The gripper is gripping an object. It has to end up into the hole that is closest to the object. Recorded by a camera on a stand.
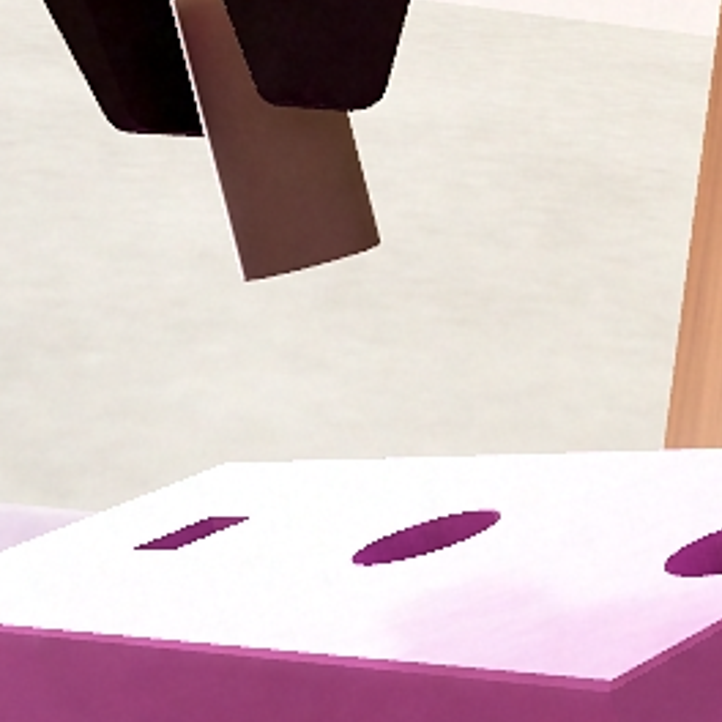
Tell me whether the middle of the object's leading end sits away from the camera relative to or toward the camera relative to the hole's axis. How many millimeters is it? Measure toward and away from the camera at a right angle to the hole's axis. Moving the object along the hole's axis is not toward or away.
1.7 mm away
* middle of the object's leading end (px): [312, 262]
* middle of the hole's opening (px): [427, 536]
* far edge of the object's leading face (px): [311, 258]
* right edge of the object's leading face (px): [381, 244]
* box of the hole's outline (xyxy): [351, 509, 502, 565]
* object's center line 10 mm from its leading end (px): [285, 159]
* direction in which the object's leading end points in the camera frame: [0.25, 0.97, 0.00]
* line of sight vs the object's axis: 87°
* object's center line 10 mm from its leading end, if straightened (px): [284, 159]
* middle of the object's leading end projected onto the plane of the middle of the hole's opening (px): [388, 545]
